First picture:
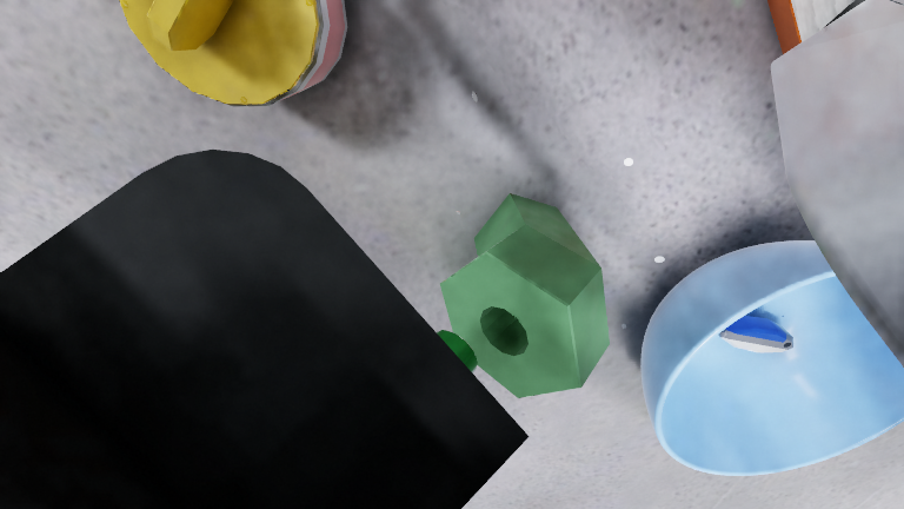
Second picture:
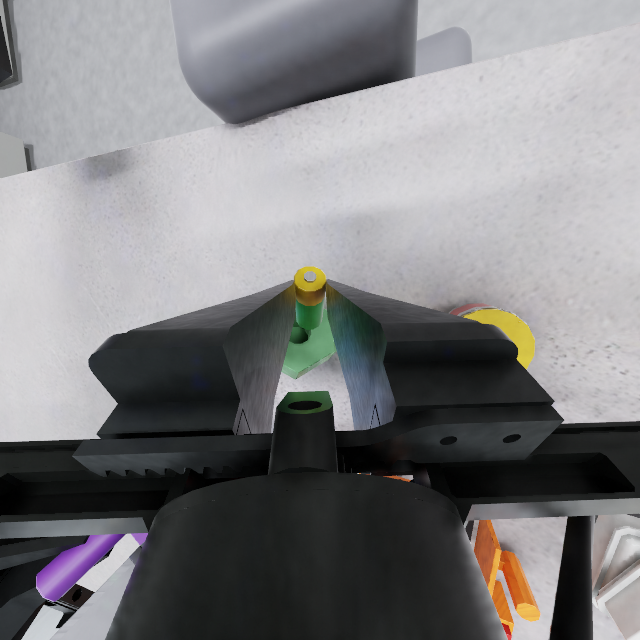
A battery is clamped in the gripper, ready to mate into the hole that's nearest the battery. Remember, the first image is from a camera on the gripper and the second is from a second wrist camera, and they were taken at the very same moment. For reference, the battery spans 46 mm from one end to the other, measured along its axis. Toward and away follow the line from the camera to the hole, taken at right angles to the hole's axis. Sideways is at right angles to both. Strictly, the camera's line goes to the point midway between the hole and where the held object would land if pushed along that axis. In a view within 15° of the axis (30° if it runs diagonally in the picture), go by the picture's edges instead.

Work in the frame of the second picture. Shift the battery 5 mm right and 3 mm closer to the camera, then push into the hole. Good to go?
Not yet. That move goes the wrong way. Tilt the battery's tail end 8 degrees right and 2 degrees closer to the camera, pivoting on its leading end. Shift the battery 5 mm left and 3 mm closer to the camera. Then push it straight in.
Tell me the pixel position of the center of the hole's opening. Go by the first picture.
(503, 331)
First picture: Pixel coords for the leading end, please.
(457, 348)
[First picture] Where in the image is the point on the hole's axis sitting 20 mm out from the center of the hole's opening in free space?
(468, 366)
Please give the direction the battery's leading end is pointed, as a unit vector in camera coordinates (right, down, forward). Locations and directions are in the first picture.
[0.60, -0.53, 0.60]
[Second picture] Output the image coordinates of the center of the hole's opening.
(297, 330)
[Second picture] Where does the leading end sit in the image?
(309, 318)
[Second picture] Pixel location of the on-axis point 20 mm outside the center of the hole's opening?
(300, 319)
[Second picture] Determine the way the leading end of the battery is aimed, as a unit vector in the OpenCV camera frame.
[-0.05, 0.45, 0.89]
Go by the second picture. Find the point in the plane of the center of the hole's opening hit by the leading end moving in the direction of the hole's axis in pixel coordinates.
(305, 328)
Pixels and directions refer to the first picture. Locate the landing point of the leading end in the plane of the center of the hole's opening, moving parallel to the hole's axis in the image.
(490, 318)
